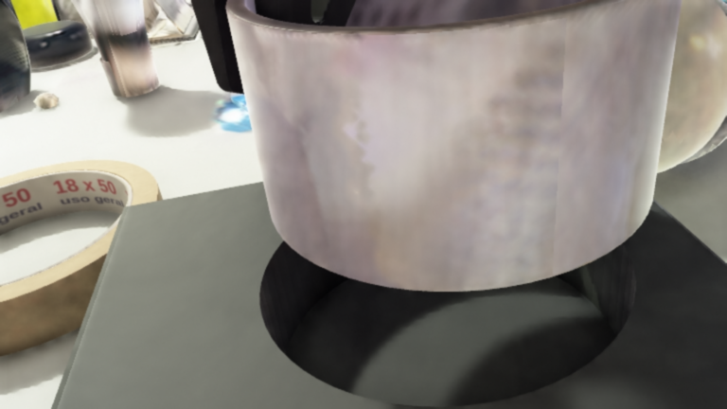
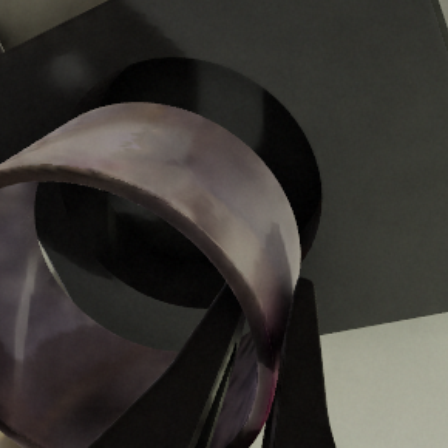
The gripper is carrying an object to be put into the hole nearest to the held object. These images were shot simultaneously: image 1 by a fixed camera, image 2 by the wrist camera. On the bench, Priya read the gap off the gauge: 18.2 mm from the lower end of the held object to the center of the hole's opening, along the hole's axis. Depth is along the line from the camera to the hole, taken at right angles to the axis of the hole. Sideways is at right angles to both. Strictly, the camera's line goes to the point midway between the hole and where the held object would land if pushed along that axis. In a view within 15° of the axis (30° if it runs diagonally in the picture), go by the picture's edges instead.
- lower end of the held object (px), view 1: (452, 177)
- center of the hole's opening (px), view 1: (439, 263)
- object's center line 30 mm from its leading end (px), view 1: (445, 40)
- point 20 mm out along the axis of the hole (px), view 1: (432, 186)
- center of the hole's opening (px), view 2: (181, 192)
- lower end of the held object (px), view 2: (153, 241)
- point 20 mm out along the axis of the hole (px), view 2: (160, 223)
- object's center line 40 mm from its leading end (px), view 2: (89, 334)
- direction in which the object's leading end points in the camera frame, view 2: [0.29, -0.35, 0.89]
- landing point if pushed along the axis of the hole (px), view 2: (172, 212)
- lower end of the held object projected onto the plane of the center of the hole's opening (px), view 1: (456, 246)
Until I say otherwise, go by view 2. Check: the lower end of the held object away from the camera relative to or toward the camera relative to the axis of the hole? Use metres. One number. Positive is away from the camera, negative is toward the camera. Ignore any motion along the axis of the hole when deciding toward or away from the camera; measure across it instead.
0.007
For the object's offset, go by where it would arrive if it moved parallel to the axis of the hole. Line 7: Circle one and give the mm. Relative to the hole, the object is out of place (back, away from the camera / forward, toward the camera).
Back, away from the camera, 7 mm
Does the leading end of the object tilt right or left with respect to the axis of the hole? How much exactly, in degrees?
right, 0.2°
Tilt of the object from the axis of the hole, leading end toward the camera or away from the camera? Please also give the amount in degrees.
toward, 0.9°
